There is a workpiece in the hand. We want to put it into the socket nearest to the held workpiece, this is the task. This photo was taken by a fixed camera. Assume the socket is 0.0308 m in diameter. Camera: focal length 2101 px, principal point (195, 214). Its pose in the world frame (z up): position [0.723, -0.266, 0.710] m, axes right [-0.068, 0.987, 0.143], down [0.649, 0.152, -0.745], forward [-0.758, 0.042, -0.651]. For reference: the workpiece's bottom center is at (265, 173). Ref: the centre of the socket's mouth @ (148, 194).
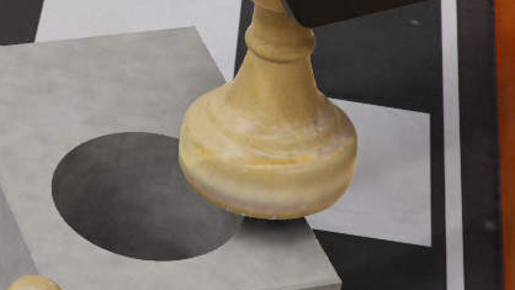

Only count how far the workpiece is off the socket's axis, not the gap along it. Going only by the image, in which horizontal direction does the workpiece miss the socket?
Rightward
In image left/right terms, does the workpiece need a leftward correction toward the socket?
Yes
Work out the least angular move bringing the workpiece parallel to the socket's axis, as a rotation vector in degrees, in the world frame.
[-4, 7, 0]
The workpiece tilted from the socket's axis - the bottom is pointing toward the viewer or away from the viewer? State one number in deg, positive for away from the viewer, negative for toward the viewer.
-7
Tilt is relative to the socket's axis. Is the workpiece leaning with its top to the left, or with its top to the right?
Top to the left
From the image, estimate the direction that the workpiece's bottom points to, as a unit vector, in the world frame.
[0.12, 0.07, -0.99]
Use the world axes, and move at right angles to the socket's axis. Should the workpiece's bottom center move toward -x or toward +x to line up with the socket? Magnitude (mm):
5.0 mm +x
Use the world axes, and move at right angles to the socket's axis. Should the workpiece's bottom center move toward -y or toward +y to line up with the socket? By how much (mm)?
17.8 mm -y
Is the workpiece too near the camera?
No
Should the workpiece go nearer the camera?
Yes
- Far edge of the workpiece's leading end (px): (272, 129)
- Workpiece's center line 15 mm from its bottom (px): (274, 92)
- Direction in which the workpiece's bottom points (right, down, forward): [-0.08, 0.83, 0.56]
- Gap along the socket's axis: 3.7 mm
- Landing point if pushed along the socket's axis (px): (261, 191)
